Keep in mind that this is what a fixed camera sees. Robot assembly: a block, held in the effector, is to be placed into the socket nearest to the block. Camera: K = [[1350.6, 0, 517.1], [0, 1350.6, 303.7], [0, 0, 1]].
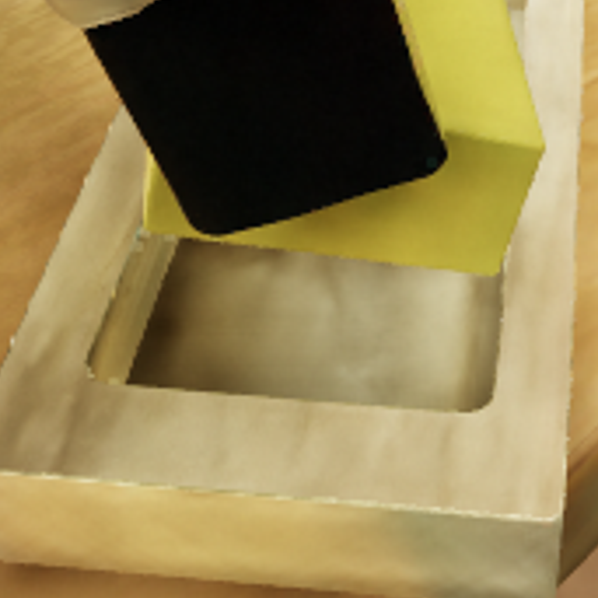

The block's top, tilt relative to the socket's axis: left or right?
Right
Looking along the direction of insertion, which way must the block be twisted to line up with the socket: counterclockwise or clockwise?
clockwise
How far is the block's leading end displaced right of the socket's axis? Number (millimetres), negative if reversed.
0.3
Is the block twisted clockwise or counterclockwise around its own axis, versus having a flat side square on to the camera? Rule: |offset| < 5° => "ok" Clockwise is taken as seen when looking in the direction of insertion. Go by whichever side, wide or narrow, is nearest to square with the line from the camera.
Counterclockwise
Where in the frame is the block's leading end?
(318,160)
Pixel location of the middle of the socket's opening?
(320,258)
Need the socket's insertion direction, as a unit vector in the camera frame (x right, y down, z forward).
[-0.07, 0.72, 0.69]
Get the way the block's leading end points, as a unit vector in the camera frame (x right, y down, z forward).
[-0.31, 0.71, 0.63]
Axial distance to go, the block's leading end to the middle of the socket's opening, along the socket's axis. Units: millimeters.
13.2 mm
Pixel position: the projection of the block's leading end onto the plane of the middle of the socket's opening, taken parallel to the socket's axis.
(323,262)
